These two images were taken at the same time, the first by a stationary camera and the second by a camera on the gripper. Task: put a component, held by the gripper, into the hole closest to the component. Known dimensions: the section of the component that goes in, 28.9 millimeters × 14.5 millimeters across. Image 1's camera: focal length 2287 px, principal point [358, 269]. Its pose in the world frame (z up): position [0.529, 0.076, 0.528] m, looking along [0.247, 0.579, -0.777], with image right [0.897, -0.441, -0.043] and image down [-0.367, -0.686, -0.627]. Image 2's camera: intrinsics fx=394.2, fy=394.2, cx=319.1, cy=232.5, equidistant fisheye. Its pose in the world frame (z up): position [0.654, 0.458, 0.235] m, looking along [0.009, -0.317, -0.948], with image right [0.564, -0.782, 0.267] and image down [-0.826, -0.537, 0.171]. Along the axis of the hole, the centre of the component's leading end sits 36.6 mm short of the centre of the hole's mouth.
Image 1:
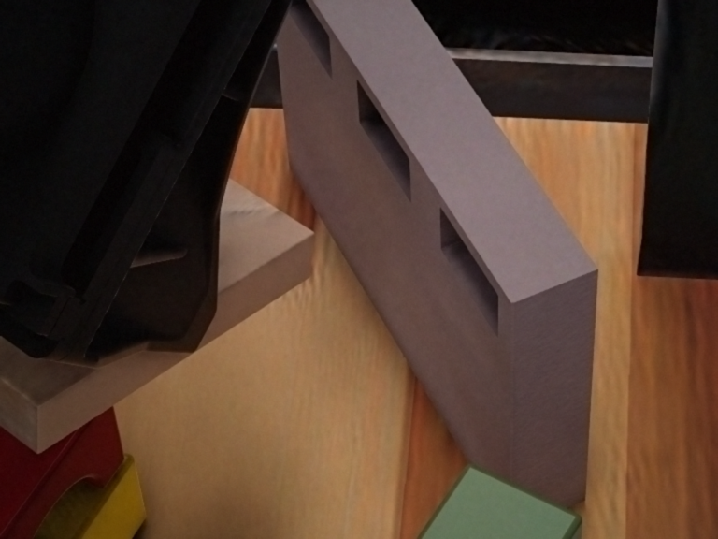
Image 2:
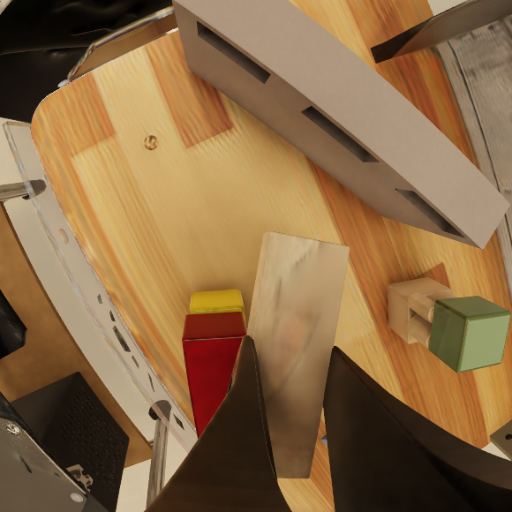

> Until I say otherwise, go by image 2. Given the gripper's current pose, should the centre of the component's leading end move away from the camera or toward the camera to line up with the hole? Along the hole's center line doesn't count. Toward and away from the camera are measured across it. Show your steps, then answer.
Image 2: leading end at [306, 239], hole at [339, 135]
Image 1: leading end at [270, 226], hole at [383, 140]
Let g be the gap along the axis, d the offset away from image 2's camera, and s the offset to the right in image 2
s ≈ 11.9 mm
In image 2 it looks 36.3 mm out along the axis: 0.97 g + 0.24 d - 0.01 s = 36.3
In image 1 it looks 9.9 mm across the axis (down is positive): 0.82 d + 0.58 s = 9.9
Solving: g = 36.6 mm, d = 3.7 mm
Final answer: Toward
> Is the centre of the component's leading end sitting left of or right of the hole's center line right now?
Right
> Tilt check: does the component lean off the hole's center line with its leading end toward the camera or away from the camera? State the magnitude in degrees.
Away, 8°
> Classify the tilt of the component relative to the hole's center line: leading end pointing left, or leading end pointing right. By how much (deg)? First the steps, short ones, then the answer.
Leading end at [306, 239]
50 mm back along its center line: [283, 375]
If it were straight, that would be at [228, 348]
The difference has a component of 58.3 px right
At about 2.73 px/mm, that's 58.3 / 2.73 = 21.4 mm
Its back end leans asin(21.4 / 50) = 25° that way, so its leading end points left
Final answer: Left, 25°
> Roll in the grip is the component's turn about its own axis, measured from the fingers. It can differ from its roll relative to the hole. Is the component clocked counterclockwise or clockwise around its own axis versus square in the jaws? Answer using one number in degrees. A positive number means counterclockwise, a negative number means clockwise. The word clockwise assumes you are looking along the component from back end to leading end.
-1
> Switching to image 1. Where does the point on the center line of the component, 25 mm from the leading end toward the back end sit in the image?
[197, 271]
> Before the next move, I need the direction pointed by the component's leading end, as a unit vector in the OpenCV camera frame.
[0.66, -0.43, 0.61]
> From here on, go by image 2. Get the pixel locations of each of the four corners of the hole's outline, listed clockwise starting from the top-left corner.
[300, 112], [311, 105], [380, 162], [363, 162]
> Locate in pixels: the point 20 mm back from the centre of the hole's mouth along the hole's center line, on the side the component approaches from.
[306, 181]
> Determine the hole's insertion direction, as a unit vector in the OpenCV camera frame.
[0.58, -0.81, 0.02]
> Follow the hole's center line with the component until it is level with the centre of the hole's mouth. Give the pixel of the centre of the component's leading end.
[364, 157]
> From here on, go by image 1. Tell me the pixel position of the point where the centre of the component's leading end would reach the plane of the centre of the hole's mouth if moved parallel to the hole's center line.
[405, 175]
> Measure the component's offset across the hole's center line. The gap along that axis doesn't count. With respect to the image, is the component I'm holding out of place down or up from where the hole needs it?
down
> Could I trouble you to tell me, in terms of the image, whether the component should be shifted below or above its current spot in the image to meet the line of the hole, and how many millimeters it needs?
Above, 9.9 mm
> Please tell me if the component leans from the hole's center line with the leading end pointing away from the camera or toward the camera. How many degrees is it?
Away, 25°
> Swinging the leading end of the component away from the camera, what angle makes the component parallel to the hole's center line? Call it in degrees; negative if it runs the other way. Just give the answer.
-25
